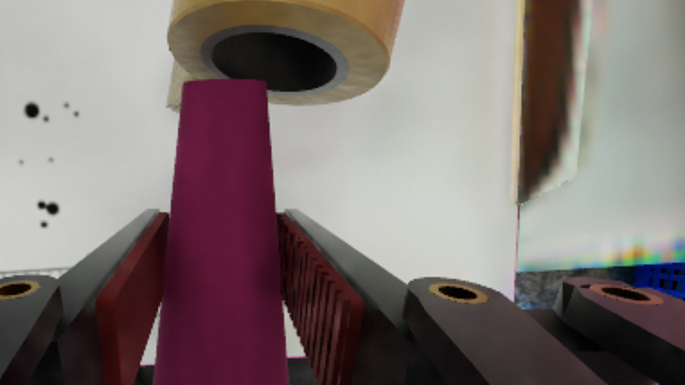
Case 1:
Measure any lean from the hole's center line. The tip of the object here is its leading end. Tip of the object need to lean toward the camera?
No
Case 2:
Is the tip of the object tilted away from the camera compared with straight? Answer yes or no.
no
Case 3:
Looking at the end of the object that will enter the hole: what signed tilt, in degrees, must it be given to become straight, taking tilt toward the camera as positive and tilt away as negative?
-16°
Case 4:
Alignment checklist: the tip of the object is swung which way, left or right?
left
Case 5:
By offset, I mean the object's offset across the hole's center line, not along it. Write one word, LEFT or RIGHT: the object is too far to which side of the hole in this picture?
LEFT
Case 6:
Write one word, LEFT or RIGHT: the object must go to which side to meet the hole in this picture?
RIGHT
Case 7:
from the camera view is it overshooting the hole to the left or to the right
to the left
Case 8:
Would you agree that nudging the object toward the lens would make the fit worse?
No
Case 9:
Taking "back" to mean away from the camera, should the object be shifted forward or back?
forward
